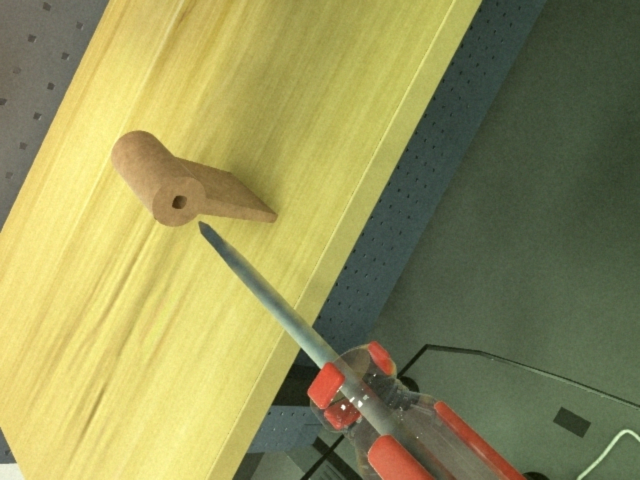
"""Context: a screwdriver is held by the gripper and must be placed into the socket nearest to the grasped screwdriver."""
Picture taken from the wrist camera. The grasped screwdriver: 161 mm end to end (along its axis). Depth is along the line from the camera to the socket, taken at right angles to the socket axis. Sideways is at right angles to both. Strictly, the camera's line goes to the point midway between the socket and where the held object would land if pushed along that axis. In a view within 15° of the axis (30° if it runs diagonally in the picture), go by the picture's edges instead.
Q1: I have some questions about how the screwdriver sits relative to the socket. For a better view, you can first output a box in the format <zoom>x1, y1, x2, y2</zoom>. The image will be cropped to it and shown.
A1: <zoom>120, 150, 240, 270</zoom>
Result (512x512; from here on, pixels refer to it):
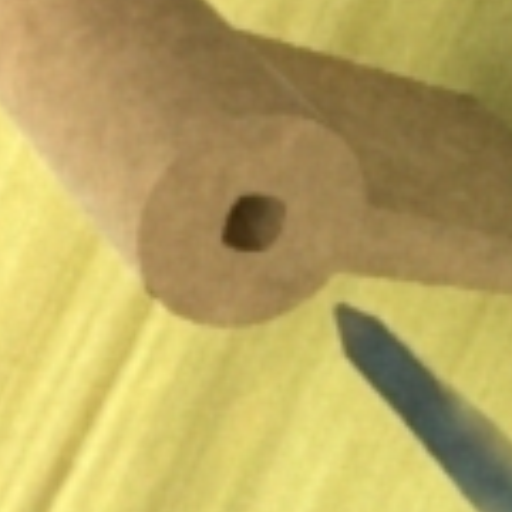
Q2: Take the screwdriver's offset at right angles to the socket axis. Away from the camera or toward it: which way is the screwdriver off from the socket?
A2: toward
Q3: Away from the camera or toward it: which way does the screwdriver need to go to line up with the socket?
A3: away
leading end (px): (341, 308)
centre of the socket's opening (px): (254, 223)
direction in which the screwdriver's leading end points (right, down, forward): [-0.59, -0.51, 0.63]
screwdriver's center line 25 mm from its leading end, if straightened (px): (491, 475)
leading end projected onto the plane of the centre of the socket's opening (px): (243, 200)
